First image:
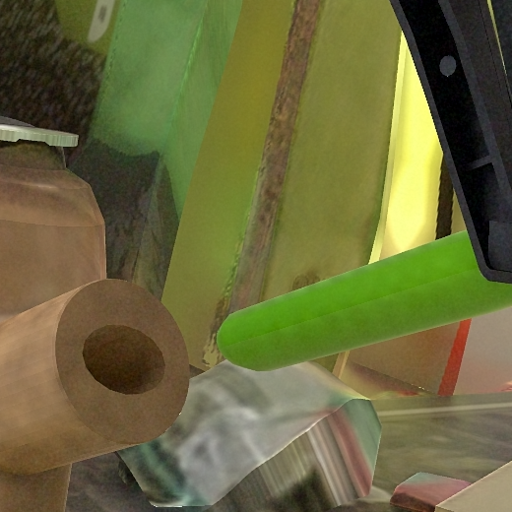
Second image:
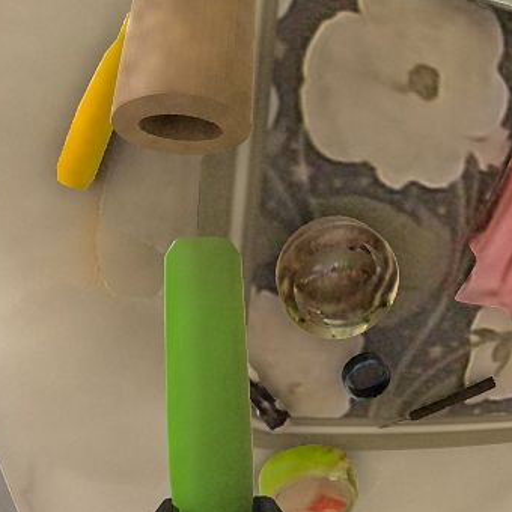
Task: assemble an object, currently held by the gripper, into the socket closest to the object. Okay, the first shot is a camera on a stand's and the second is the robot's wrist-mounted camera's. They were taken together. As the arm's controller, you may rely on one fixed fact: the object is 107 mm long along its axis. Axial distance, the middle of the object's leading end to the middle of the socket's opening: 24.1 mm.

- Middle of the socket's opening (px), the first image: (124,359)
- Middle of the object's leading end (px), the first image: (240,344)
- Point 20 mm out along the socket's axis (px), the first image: (193,334)
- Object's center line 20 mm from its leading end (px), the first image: (330,317)
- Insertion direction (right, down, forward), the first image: [-0.58, 0.28, 0.76]
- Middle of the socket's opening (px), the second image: (180,128)
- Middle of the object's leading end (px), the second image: (202,241)
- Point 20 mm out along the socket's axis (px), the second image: (172,216)
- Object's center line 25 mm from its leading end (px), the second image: (207,362)
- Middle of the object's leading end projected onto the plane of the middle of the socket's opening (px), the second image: (210,135)
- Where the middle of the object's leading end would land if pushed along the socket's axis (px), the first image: (155,373)
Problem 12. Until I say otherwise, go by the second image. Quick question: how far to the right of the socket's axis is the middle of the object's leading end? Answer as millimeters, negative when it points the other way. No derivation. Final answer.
+7
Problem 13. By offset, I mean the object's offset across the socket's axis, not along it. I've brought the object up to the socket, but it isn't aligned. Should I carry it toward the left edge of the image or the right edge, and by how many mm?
The left edge, 7 mm
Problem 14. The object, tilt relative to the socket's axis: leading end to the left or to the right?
Left
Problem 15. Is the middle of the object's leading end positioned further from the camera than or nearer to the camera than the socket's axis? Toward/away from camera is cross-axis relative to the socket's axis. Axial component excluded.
Further
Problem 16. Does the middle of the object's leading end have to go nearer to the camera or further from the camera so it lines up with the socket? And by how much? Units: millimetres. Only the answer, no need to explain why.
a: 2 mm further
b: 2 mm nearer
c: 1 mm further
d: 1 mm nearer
b
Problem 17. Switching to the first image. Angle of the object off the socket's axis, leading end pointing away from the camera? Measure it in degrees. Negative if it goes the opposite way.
-5.5
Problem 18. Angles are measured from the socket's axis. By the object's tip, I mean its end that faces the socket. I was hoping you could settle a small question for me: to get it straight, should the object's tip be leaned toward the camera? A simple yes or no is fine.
No
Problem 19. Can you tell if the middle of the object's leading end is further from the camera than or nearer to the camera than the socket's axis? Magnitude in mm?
Further, 6 mm
